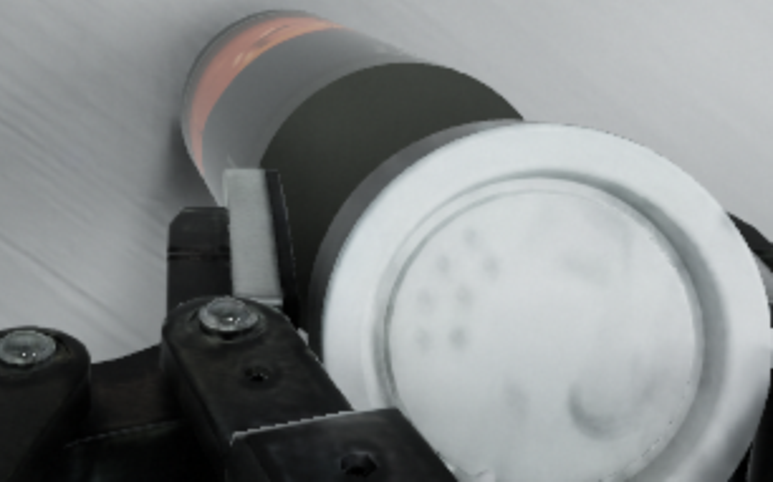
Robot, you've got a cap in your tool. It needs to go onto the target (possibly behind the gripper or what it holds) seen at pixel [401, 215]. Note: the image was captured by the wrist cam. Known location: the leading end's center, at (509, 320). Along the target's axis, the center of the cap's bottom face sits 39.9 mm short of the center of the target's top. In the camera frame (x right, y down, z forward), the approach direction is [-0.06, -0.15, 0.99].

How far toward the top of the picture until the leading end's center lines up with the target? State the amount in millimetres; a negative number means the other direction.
0.5
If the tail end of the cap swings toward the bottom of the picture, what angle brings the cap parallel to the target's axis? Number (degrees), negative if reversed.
8
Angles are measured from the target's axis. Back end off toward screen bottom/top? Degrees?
Toward screen top, 8°
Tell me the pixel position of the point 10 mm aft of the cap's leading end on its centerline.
(537, 342)
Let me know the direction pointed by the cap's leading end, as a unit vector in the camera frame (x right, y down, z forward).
[0.03, -0.01, 1.00]
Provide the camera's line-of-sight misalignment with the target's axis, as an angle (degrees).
21
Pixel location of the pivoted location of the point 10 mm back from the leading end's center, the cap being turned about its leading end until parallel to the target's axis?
(547, 356)
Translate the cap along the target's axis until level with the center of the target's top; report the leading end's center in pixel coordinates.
(401, 219)
